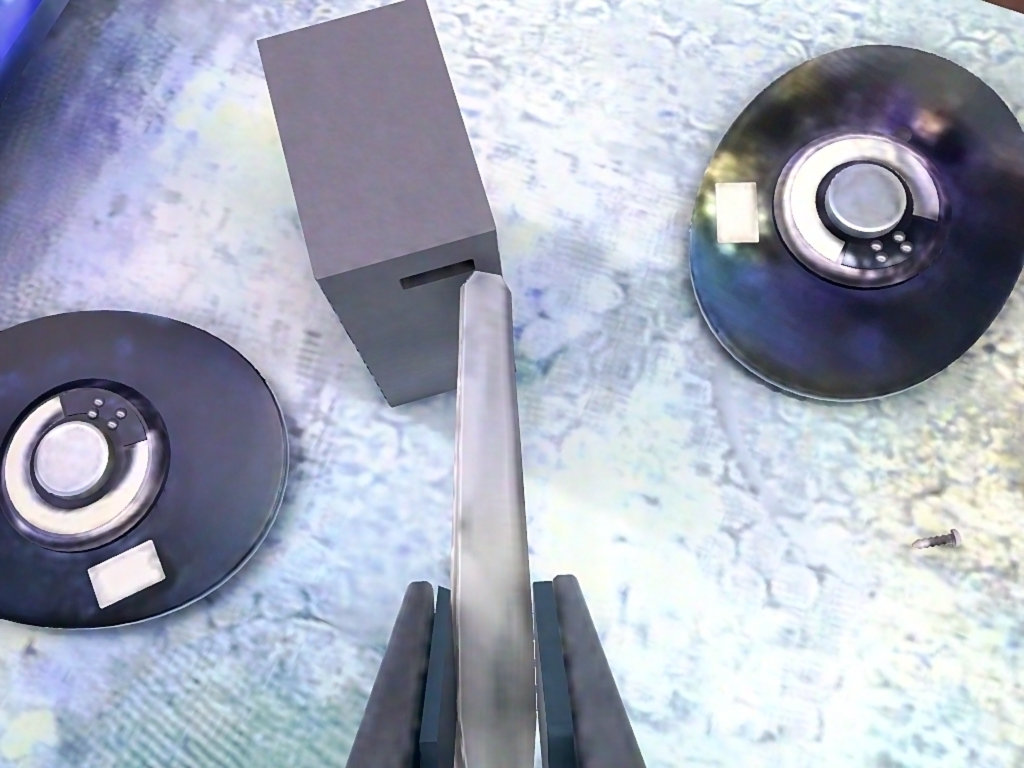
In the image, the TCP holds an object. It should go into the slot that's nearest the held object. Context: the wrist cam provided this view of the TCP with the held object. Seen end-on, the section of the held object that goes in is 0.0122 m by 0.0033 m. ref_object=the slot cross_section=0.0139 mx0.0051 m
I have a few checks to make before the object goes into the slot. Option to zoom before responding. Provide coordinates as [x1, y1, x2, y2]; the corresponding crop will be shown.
[270, 190, 670, 590]
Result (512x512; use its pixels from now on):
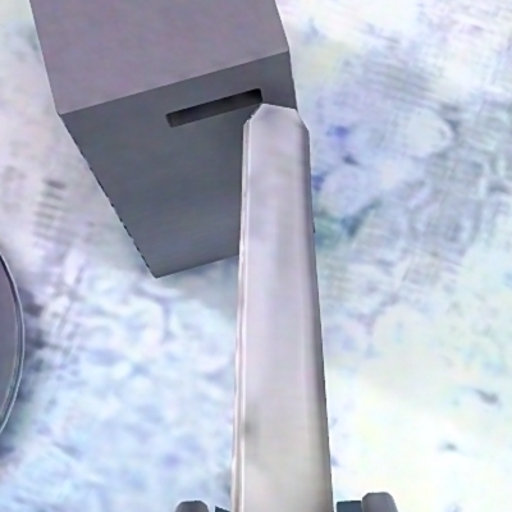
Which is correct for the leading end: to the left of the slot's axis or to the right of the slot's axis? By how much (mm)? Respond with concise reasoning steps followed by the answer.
Leading end at [276, 109], slot at [214, 108]
Gap along the axis ≈ 2.6 mm
Pushed straight in, it lands at [271, 93]
Its miss has a component of 58.7 px to the right
Scale that way ≈ 7.04 px/mm
Offset = 58.7 / 7.04 = 8.3 mm
Answer: Right, 8.3 mm
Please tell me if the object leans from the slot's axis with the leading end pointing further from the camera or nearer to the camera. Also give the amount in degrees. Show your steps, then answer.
If it were straight, the object would be seen about 66° from end-on
It's seen about 65° from end-on
Its rear end leans 66 - 65 = 1° nearer to the camera, so its leading end points further from the camera
Answer: Further, 1°
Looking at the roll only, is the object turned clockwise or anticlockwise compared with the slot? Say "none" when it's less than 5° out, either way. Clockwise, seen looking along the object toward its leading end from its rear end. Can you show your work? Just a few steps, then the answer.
Across its leading end, its midline runs from [252, 105] to [299, 113]
Matched to the slot, that would run from [249, 110] to [302, 108]
So it's rolled about 29° clockwise
Answer: Clockwise
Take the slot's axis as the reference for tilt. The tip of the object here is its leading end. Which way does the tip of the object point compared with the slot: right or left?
Right
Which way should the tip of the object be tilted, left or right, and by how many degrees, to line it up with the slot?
Left, 14 degrees
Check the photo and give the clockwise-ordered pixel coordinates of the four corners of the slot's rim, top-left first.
[164, 114], [260, 87], [263, 102], [169, 128]
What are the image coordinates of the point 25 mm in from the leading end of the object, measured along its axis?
[279, 277]
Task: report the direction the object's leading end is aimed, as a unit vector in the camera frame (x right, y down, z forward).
[-0.02, -0.95, 0.32]
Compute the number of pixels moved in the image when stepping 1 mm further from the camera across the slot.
2.9
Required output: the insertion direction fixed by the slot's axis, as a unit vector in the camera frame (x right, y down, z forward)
[-0.27, -0.91, 0.30]
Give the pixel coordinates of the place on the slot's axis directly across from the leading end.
[219, 124]
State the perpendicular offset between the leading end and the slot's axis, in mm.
8.4 mm
